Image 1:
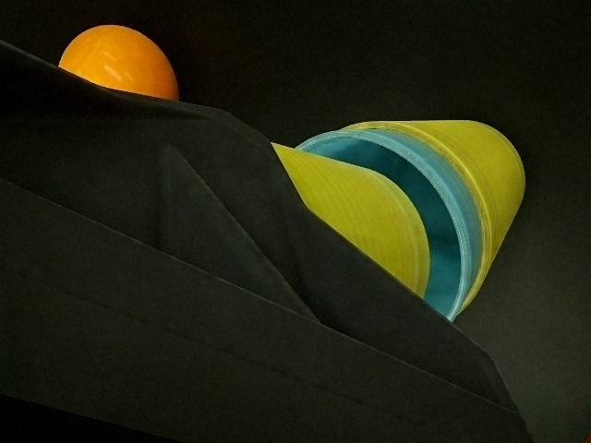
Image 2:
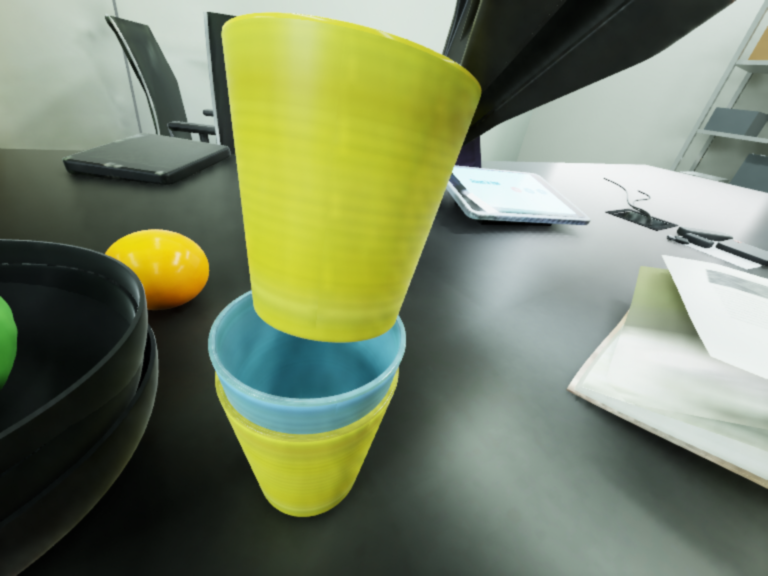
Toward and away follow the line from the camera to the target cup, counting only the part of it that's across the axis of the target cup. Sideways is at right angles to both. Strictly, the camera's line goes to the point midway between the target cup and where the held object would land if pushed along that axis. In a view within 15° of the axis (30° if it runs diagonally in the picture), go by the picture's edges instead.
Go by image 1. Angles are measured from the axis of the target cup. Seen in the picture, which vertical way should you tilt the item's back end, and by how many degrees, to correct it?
Down, 12°

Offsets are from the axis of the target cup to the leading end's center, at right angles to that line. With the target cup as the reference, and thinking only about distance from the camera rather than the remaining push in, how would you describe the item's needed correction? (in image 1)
Further from the camera

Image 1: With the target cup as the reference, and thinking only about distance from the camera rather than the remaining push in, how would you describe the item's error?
Closer to the camera than the target
